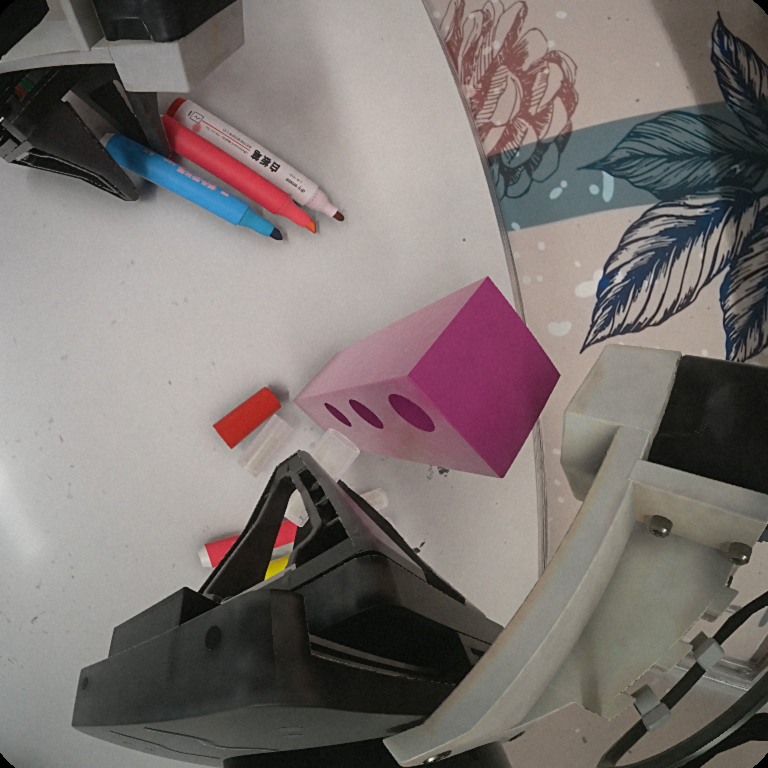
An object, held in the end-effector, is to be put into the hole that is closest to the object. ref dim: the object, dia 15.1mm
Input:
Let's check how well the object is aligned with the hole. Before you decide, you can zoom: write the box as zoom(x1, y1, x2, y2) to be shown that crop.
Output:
zoom(240, 380, 420, 560)
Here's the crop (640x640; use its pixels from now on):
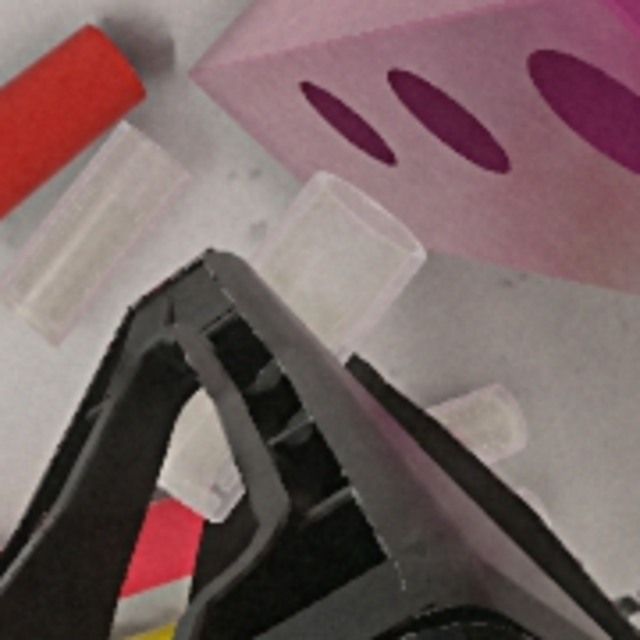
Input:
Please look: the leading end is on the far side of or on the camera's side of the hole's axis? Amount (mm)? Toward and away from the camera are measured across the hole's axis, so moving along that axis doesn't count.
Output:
7.3 mm to the far side
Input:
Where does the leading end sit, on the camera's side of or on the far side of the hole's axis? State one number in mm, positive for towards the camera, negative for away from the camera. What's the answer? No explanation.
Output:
-7.3
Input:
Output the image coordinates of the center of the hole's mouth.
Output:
(448, 122)
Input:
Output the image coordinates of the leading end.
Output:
(371, 215)
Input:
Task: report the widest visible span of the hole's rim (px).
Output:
157
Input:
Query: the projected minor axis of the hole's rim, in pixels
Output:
40
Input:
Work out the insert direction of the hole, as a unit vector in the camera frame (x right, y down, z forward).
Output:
[0.60, -0.72, 0.35]
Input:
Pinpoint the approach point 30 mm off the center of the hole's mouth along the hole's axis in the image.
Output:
(263, 343)
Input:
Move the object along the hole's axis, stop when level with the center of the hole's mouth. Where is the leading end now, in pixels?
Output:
(437, 135)
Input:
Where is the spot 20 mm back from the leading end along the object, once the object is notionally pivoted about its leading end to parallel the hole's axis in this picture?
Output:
(253, 357)
